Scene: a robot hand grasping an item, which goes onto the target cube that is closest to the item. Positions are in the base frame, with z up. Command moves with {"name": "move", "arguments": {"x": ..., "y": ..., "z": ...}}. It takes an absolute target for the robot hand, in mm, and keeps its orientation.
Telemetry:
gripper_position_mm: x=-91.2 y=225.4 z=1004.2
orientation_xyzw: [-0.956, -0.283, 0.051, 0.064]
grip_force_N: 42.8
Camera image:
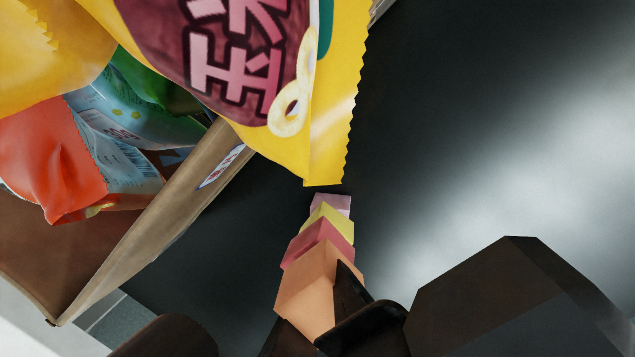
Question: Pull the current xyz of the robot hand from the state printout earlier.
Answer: x=-91.2 y=225.4 z=1004.2
